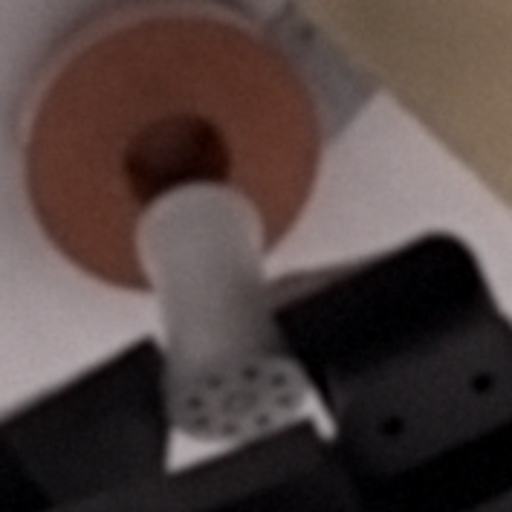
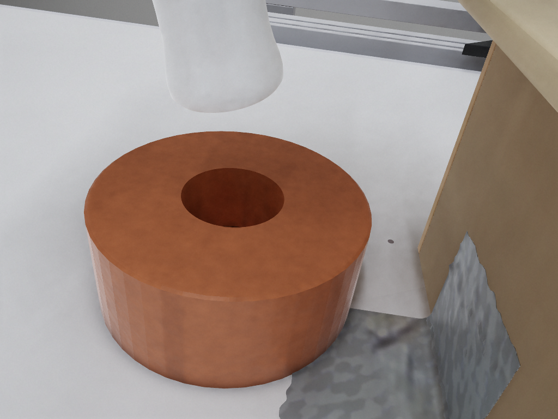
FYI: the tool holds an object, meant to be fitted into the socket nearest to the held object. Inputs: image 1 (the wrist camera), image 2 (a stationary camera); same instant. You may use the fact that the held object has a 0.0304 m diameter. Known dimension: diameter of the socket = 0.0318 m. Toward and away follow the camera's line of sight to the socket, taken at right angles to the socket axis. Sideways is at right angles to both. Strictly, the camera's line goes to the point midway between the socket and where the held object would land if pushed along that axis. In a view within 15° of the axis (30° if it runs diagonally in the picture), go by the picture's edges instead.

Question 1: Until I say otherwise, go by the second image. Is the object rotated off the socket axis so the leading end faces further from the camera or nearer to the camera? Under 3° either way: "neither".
Further

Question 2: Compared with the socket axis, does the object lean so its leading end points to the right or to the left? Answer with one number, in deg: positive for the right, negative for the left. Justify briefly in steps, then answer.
Leading end at (227, 85)
20 mm back along its center line: (211, 8)
If it were straight, that would be at (230, 5)
The difference has a component of 18.8 px to the left
At about 4.23 px/mm, that's 18.8 / 4.23 = 4.4 mm
Its back end leans asin(4.4 / 20) = 13° that way, so its leading end points to the right
Answer: +13
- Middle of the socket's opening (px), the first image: (177, 165)
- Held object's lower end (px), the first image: (197, 229)
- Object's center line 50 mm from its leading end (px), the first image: (234, 383)
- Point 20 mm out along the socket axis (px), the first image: (192, 194)
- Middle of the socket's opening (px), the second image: (233, 195)
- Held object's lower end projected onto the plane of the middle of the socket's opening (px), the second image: (223, 194)
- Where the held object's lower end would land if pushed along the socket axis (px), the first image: (171, 173)
